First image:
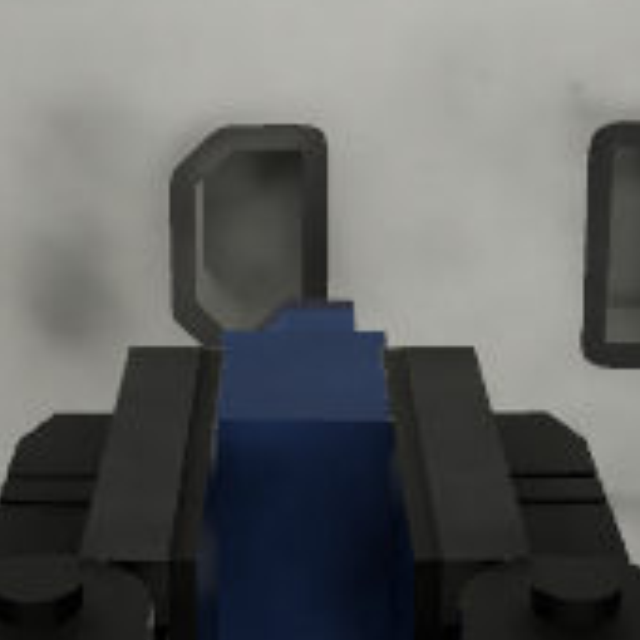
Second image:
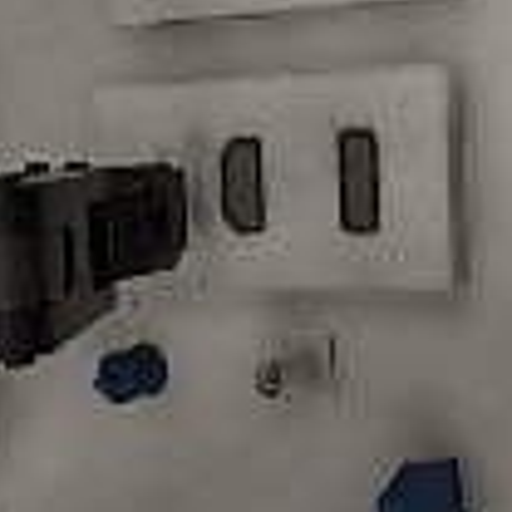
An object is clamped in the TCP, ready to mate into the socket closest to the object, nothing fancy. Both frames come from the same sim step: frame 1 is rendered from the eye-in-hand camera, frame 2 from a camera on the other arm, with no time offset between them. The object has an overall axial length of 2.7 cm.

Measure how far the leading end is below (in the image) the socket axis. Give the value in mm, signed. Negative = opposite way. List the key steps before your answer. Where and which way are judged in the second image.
Leading end at (174, 208), socket at (241, 185)
Gap along the axis ≈ 31.1 mm
Pushed straight in, it lands at (257, 197)
Its miss has a component of 13.5 px toward the bottom of the picture
Scale that way ≈ 4.23 px/mm
Offset = 13.5 / 4.23 = 3.2 mm
So: 3.2

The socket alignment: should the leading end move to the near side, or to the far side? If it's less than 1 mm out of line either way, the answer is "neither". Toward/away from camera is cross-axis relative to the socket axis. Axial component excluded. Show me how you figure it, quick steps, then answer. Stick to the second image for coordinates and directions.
The second image: leading end at (174, 208), socket at (241, 185)
The first image: leading end at (302, 404), socket at (249, 246)
Let g be the gap along the axis, d the offset away from the second image's camera, and s the offset downward in the second image
s ≈ 3.2 mm
In the second image it looks 16.4 mm out along the axis: 0.65 g + 0.76 d - 0.01 s = 16.4
In the first image it looks 5.3 mm across the axis (right is positive): -0.99 d + 0.16 s = 5.3
Solving: g = 30.9 mm, d = -4.8 mm
So: far side
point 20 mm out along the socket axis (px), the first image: (242, 321)
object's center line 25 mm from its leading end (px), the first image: (302, 552)
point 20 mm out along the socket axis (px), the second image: (189, 191)
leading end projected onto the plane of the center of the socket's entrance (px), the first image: (304, 276)
